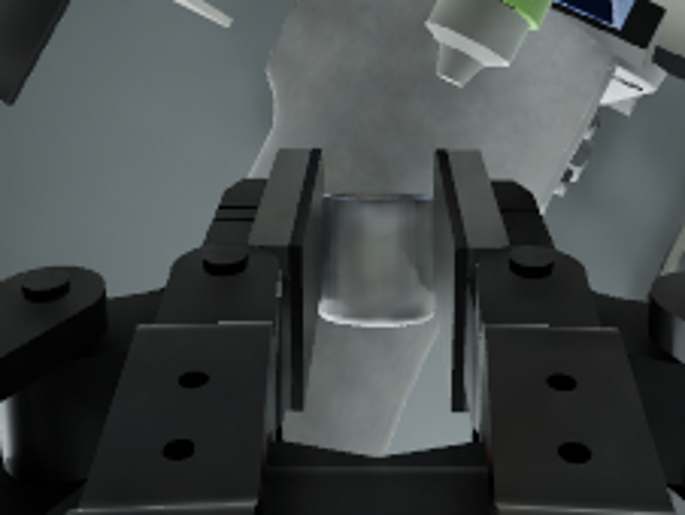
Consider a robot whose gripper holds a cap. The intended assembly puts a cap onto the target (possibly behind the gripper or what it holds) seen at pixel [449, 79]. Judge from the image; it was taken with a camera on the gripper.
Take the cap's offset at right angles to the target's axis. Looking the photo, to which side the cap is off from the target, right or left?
Left
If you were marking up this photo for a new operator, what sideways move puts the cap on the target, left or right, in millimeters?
Right, 2 mm
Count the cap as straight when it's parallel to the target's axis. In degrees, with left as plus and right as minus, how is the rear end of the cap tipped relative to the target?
-27°
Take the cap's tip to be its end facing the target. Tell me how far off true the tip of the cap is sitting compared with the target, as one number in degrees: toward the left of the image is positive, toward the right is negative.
27°
